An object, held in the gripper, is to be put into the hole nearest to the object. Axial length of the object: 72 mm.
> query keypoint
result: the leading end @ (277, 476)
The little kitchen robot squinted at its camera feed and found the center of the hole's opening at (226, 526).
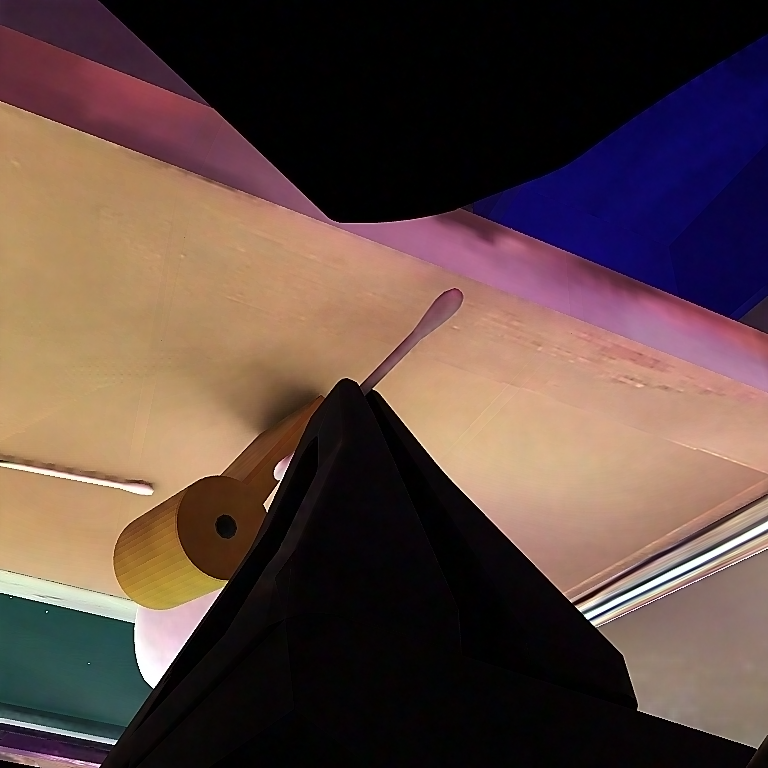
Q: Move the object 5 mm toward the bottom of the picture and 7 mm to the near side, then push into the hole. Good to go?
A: No. Tilt the object's rear end 10° toward the bottom of the picture and 3° to the far side, pivoting on its leading end. Then make that move, and slide it straight in.
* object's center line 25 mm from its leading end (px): (327, 425)
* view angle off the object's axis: 38°
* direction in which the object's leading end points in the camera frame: [-0.54, 0.53, 0.65]
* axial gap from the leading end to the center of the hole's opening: 18 mm
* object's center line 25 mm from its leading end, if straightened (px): (342, 441)
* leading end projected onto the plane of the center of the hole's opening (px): (238, 498)
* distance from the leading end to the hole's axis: 9 mm
